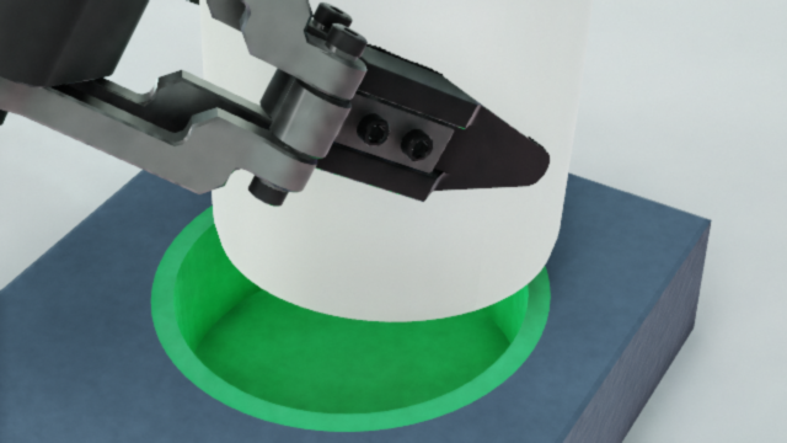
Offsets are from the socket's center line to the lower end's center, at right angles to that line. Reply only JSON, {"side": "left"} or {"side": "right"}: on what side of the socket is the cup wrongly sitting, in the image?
{"side": "right"}

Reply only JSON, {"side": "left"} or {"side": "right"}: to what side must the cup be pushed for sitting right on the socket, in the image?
{"side": "left"}

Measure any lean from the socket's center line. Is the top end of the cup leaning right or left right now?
Right

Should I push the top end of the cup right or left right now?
Left

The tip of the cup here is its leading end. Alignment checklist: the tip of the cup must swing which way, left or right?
right

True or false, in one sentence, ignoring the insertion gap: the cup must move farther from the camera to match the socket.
False, it must not move farther from the camera.

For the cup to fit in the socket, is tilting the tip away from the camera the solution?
Yes

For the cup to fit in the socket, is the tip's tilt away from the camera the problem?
No

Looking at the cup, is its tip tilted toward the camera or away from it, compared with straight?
toward
